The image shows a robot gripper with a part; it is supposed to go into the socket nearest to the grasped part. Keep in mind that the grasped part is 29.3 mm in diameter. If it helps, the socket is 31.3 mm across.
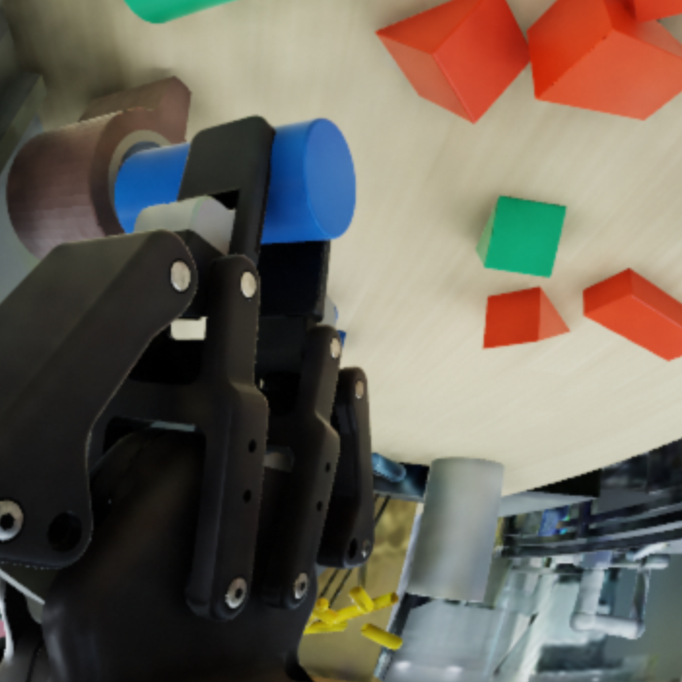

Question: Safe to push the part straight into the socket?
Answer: No. Shift the part 4 mm toward the top of the picture and 15 mm away from the viewer. Then push it straight in.
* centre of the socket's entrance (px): (151, 187)
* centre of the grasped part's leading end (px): (148, 199)
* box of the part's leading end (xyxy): [113, 150, 180, 247]
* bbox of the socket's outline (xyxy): [116, 141, 181, 233]
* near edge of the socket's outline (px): (117, 190)
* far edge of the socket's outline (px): (180, 183)
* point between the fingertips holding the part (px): (269, 162)
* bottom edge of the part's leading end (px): (155, 247)
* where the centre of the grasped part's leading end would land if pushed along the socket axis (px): (119, 202)
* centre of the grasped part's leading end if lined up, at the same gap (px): (179, 183)
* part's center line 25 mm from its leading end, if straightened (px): (215, 191)
